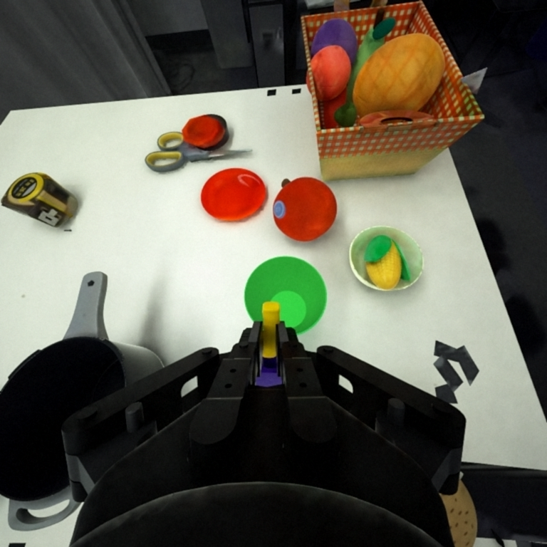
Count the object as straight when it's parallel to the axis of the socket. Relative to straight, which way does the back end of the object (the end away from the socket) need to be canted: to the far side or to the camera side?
Camera side
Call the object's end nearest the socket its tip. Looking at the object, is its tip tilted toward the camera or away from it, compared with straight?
toward
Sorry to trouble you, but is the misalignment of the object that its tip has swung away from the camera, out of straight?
No
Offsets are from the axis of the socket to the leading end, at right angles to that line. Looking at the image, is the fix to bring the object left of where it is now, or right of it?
The fix is to bring it right.
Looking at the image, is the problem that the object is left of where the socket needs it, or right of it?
It's left of it.
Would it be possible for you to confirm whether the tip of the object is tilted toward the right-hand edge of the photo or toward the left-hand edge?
It is tilted toward the right-hand edge.
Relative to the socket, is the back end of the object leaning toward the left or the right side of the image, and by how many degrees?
Toward the left side, 2 degrees
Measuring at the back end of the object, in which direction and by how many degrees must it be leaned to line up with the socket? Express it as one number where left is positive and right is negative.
-2°
